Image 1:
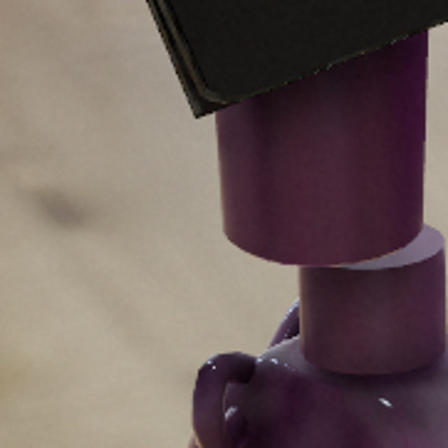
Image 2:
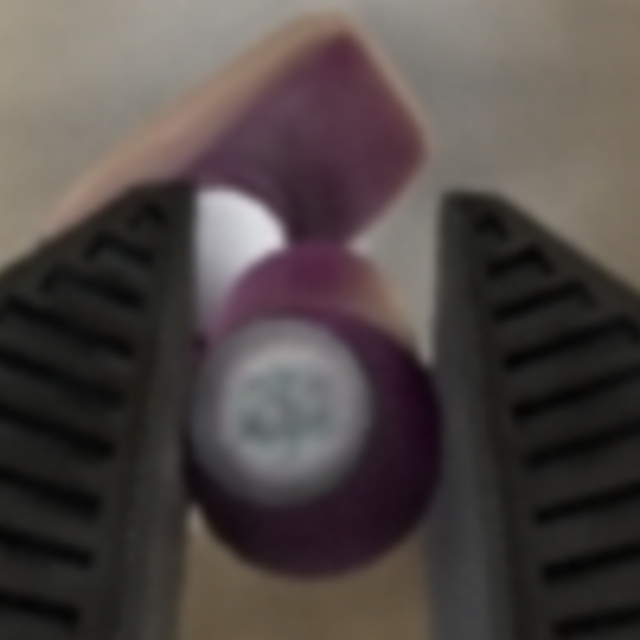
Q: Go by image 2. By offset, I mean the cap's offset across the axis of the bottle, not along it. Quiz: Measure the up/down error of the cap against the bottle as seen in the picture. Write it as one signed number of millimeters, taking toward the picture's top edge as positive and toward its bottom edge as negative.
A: -4.8 mm

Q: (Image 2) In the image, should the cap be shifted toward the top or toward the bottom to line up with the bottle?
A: Toward the top

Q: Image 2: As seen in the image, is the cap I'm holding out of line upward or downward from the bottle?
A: downward

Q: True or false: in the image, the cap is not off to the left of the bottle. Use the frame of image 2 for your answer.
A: True

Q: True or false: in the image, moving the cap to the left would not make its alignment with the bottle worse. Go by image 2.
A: True
